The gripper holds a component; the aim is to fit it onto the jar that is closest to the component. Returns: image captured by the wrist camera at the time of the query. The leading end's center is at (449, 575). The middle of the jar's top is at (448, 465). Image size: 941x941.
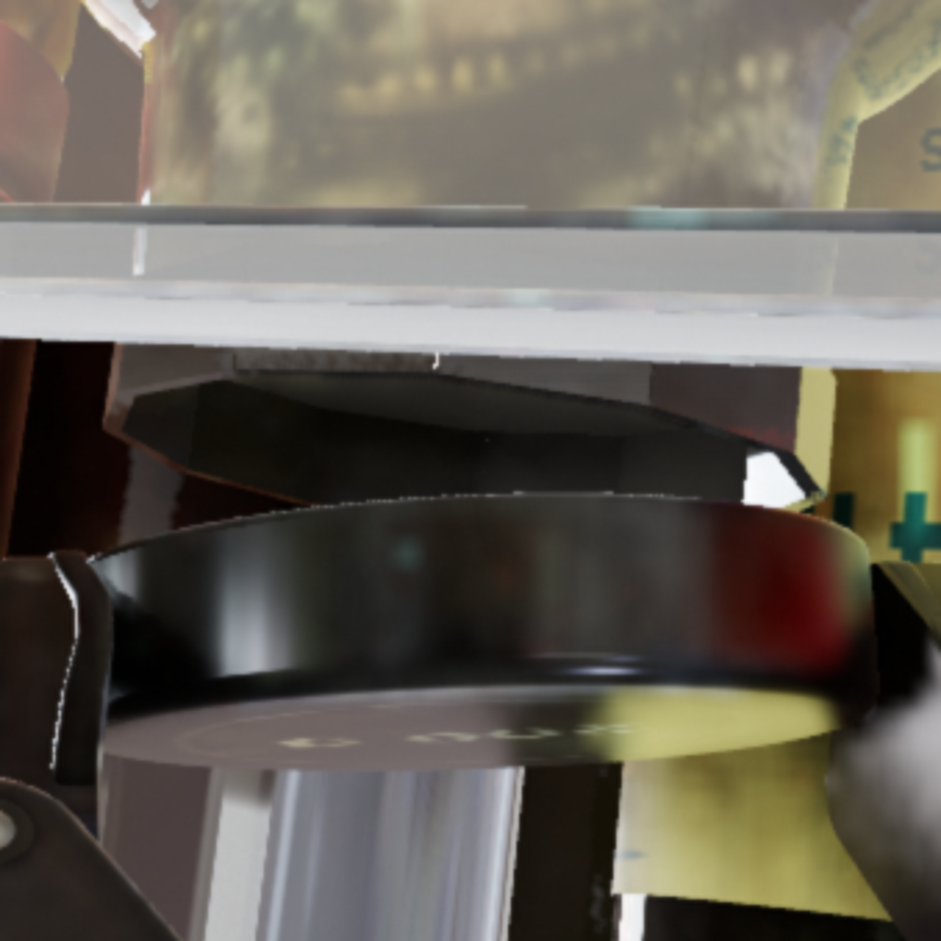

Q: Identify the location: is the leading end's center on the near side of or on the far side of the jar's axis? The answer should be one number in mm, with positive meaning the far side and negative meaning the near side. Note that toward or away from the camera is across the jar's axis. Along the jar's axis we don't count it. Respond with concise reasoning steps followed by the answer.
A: Leading end at (449, 575), jar at (448, 465)
Gap along the axis ≈ 7.4 mm
Pushed straight on, it lands at (461, 479)
Its miss has a component of 11.7 px to the far side
Scale that way ≈ 2.72 px/mm
Offset = 11.7 / 2.72 = 4.3 mm
=> 4.3
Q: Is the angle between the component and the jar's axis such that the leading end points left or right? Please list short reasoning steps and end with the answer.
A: Leading end at (449, 575)
10 mm back along its center line: (457, 708)
If it were straight, that would be at (433, 707)
The difference has a component of 24.0 px right
At about 13.8 px/mm, that's 24.0 / 13.8 = 1.7 mm
Its back end leans asin(1.7 / 10) = 10° that way, so its leading end points left
=> left
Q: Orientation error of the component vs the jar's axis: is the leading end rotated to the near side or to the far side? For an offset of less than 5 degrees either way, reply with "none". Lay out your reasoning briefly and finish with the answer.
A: If it were straight, the component would be seen about 81° from end-on
It's seen about 80° from end-on
Its back end leans 81 - 80 = 1° to the near side, so its leading end points to the far side
=> none
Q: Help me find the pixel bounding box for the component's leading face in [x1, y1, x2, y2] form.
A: [60, 490, 867, 636]
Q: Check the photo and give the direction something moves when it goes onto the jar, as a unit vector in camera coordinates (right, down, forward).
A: [0.16, -0.97, 0.19]
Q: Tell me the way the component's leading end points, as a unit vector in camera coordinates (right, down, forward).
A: [-0.01, -0.97, 0.24]
